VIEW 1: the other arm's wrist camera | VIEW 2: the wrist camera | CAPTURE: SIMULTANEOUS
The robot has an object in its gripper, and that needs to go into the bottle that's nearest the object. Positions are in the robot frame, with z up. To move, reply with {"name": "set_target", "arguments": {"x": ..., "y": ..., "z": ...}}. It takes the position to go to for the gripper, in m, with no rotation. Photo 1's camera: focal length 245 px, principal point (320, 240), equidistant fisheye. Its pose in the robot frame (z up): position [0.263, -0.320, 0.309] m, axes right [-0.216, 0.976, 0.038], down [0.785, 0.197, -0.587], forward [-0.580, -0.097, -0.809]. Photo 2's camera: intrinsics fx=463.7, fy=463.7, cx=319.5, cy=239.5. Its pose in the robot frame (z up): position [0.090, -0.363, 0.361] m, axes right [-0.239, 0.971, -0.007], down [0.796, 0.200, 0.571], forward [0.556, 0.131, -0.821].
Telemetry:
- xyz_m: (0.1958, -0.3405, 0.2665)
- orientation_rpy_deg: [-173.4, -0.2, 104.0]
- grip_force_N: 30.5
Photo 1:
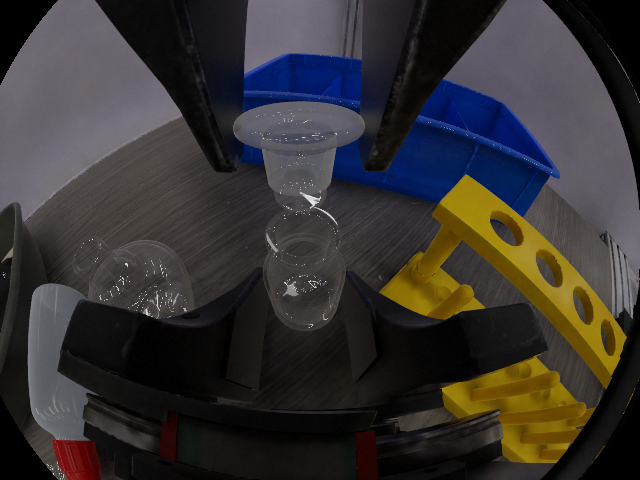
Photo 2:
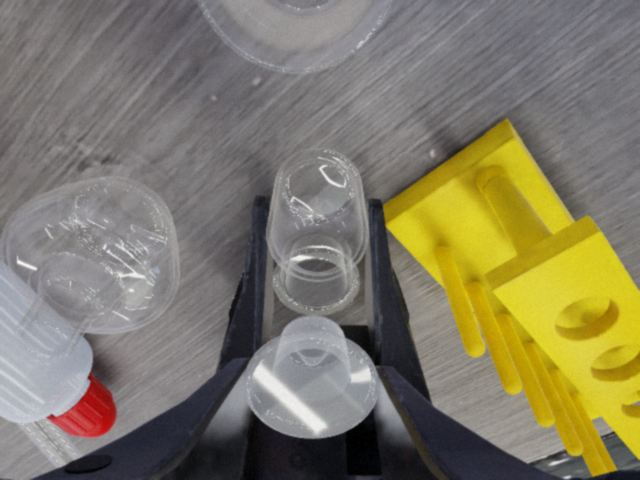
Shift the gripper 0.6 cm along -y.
{"name": "set_target", "arguments": {"x": 0.1958, "y": -0.3465, "z": 0.2665}}
